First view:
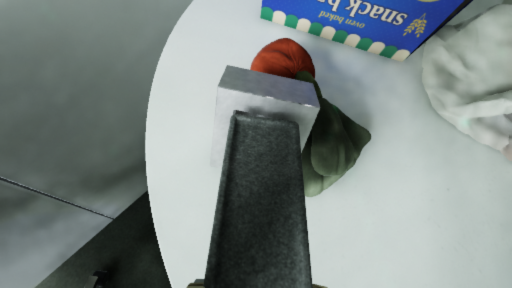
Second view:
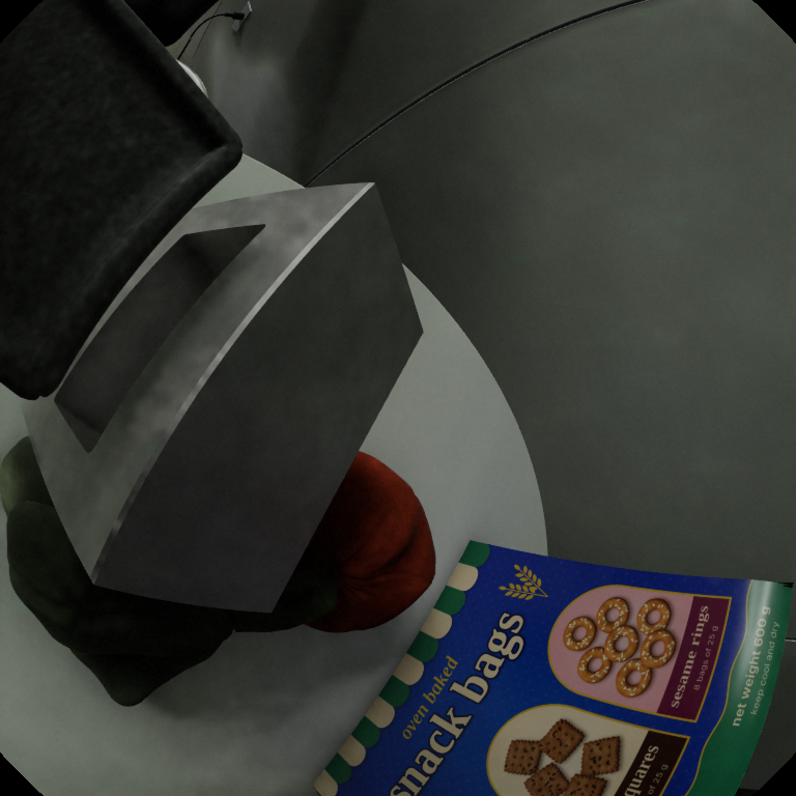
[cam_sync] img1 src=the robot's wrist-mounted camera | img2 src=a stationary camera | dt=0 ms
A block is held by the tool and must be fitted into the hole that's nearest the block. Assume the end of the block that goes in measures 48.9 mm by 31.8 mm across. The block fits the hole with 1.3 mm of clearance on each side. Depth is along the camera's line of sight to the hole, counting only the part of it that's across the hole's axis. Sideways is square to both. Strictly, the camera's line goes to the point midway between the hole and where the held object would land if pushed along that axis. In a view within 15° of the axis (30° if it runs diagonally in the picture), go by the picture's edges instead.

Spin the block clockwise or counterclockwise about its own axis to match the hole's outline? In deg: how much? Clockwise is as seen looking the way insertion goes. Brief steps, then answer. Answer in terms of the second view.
Across its leading end, its midline runs from [50, 395] to [208, 189]
Matched to the hole, that would run from [50, 394] to [210, 187]
So it's rolled about 3° counterclockwise
So: 3° clockwise
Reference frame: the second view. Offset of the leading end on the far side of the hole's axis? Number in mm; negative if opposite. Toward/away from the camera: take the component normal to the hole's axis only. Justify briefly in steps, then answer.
The second view: leading end at [127, 276], hole at [140, 315]
The first view: leading end at [262, 131], hole at [261, 133]
Let g be the gap along the axis, d the offset away from the second view's camera, and s the offset downward in the second view
s ≈ -3.0 mm
In the second view it looks 6.3 mm out along the axis: 0.94 g + 0.34 d + 0.01 s = 6.3
In the first view it looks -2.0 mm out along the axis: 0.58 g + 0.76 d + 0.28 s = -2.0
Solving: g = 10.1 mm, d = -9.2 mm
So: -9.2
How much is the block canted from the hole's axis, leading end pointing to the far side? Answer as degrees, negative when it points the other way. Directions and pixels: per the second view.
-12
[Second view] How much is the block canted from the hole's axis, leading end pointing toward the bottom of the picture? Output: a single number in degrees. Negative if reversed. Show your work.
Leading end at [127, 276]
20 mm back along its center line: [49, 201]
If it were straight, that would be at [56, 188]
The difference has a component of 13.7 px toward the bottom of the picture
At about 6.63 px/mm, that's 13.7 / 6.63 = 2.1 mm
Its back end leans asin(2.1 / 20) = 6° that way, so its leading end points toward the top of the picture
So: -6
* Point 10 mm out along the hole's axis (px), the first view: [261, 141]
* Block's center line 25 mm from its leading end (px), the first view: [261, 158]
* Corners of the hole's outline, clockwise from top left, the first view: [233, 109], [298, 122], [286, 155], [228, 143]
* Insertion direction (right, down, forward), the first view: [0.06, -0.62, 0.79]
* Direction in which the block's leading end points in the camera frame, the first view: [0.05, -0.79, 0.62]
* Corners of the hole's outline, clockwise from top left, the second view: [184, 233], [268, 223], [88, 458], [53, 399]
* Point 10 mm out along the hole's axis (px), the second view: [108, 280]
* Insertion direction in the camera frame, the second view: [0.25, 0.52, 0.82]
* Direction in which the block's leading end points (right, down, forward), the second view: [0.47, 0.52, 0.72]
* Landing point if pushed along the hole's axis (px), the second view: [162, 315]
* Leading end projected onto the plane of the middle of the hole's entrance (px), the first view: [263, 123]
